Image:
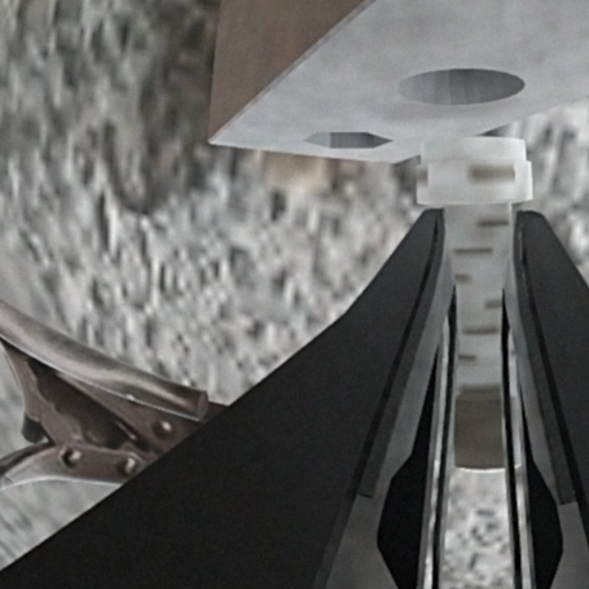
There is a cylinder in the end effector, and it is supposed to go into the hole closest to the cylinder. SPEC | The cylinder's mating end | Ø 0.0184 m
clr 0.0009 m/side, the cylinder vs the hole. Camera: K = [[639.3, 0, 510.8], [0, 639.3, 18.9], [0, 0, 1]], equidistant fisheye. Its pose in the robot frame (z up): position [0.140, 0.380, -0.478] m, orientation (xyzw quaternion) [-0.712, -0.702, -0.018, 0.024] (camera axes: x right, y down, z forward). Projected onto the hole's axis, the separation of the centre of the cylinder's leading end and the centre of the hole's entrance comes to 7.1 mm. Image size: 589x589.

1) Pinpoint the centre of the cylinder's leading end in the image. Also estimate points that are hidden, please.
[472, 140]
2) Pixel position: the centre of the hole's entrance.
[460, 88]
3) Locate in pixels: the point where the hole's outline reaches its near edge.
[459, 68]
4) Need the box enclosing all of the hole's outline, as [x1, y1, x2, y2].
[395, 68, 525, 105]
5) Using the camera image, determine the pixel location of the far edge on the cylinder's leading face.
[472, 146]
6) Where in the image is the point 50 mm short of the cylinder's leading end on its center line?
[486, 437]
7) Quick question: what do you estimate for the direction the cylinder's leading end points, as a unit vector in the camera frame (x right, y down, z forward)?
[-0.05, -0.95, 0.31]
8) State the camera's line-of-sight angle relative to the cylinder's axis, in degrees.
83 deg
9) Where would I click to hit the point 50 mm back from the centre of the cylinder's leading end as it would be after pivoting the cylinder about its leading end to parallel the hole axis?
[489, 444]
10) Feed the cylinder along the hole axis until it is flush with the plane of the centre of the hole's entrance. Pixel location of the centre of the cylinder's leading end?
[470, 99]
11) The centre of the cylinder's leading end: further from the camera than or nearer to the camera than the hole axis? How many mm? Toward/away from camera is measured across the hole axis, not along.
further, 6.6 mm
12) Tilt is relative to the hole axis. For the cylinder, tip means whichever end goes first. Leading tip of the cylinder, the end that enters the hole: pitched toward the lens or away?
Toward the lens
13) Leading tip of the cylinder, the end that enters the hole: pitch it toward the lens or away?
Away
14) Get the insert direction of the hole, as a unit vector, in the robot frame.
[-0.93, -0.02, -0.37]
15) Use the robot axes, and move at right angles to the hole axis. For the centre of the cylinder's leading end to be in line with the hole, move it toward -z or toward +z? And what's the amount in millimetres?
+z, 6.2 mm
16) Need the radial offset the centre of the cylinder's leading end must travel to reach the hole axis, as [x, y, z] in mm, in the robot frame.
[-2.4, -1.5, 6.2]
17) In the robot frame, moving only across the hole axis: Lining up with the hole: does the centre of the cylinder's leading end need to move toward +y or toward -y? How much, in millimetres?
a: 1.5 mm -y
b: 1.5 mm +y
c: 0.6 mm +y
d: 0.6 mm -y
a
